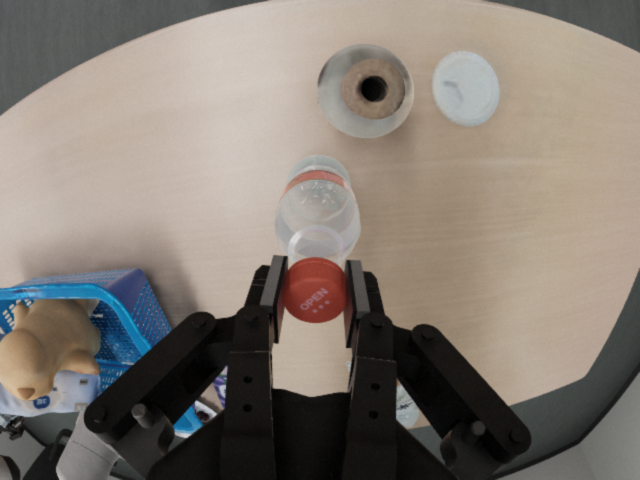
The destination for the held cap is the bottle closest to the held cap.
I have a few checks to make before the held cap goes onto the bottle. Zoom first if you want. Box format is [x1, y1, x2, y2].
[240, 200, 380, 340]
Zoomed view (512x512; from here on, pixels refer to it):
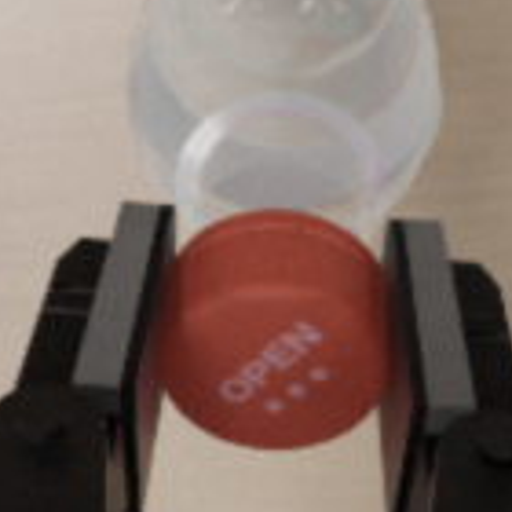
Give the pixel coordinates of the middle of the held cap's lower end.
(276, 298)
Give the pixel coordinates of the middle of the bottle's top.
(280, 192)
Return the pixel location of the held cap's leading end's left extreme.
(166, 293)
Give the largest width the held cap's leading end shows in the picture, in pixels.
221
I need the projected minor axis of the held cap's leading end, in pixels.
168
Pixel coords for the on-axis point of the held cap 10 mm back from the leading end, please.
(274, 350)
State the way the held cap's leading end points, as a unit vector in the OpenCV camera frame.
[0.02, -0.53, 0.85]
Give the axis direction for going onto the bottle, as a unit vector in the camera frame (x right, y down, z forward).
[0.00, -0.45, 0.90]
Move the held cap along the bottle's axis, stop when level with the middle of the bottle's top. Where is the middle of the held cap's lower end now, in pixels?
(279, 203)
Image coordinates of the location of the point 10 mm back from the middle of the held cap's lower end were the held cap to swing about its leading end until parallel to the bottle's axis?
(275, 343)
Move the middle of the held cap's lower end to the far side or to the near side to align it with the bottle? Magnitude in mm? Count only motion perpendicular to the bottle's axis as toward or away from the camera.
2 mm to the near side
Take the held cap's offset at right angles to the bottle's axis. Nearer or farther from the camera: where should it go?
nearer
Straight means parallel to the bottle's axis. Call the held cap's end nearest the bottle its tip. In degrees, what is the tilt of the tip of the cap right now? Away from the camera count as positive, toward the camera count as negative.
-6°
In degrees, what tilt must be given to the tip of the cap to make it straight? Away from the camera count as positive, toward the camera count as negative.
+6°
